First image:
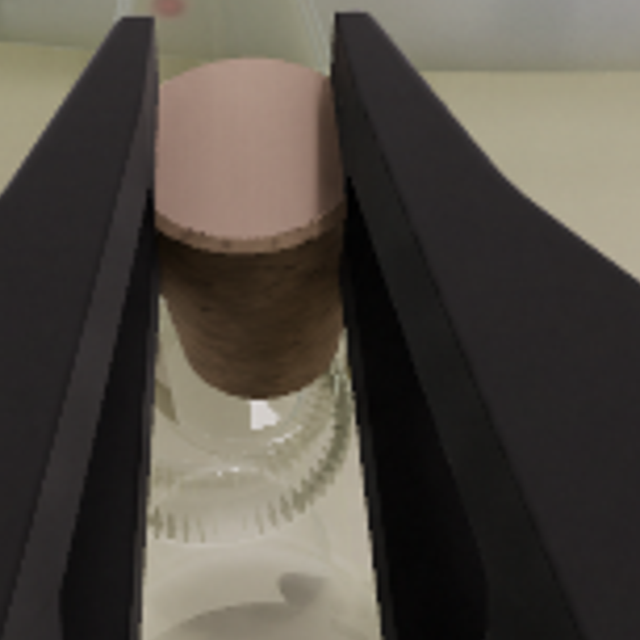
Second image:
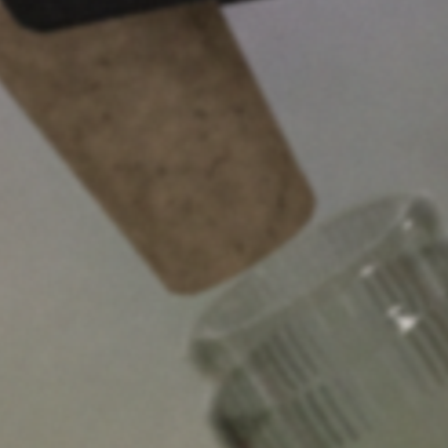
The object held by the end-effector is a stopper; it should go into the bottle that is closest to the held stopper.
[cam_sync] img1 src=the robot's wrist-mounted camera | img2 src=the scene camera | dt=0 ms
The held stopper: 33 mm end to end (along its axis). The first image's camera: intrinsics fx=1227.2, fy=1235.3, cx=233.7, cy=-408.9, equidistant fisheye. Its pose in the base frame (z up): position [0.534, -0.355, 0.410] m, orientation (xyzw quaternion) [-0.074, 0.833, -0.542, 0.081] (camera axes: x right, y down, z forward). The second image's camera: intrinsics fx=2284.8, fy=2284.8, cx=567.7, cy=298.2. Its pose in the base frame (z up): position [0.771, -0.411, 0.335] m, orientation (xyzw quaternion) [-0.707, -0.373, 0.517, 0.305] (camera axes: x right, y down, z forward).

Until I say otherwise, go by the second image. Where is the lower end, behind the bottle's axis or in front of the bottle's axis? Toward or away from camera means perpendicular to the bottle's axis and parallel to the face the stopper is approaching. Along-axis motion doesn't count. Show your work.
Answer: The second image: lower end at [247, 251], bottle at [300, 263]
The first image: lower end at [261, 337], bottle at [202, 371]
Let g be the gap along the axis, d the offset away from the second image's camera, and s the offset to the right in the second image
s ≈ -3.7 mm
In the second image it looks 3.7 mm out along the axis: 0.98 g + 0.21 d = 3.7
In the first image it looks 6.6 mm across the axis (right is positive): 0.96 d - 0.29 s = 6.6
Solving: g = 2.5 mm, d = 5.8 mm
Answer: behind
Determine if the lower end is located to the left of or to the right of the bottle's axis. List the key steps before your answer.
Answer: Lower end at [247, 251], bottle at [300, 263]
Gap along the axis ≈ 2.6 mm
Pushed straight in, it lands at [261, 273]
Its miss has a component of 38.3 px to the left
Scale that way ≈ 10.47 px/mm
Offset = 38.3 / 10.47 = 3.7 mm
Answer: left
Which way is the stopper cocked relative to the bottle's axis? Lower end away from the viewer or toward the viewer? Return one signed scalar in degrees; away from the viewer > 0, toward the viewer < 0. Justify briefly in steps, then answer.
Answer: If it were straight, the stopper would be seen about 79° from end-on
It's seen about 79° from end-on
Its back end leans 79 - 79 = 0°
Answer: 0
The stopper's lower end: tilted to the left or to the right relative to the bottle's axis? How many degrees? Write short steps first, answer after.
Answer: Lower end at [247, 251]
20 mm back along its center line: [134, 76]
If it were straight, that would be at [132, 77]
The difference has a component of 2.4 px to the right
At about 10.66 px/mm, that's 2.4 / 10.66 = 0.2 mm
Its back end leans asin(0.2 / 20) = 1° that way, so its lower end points to the left
Answer: left, 1°
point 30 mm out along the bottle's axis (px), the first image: [178, 206]
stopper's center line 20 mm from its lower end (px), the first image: [253, 231]
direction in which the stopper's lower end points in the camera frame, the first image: [0.05, 0.91, 0.41]
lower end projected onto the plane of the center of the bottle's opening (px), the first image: [262, 349]
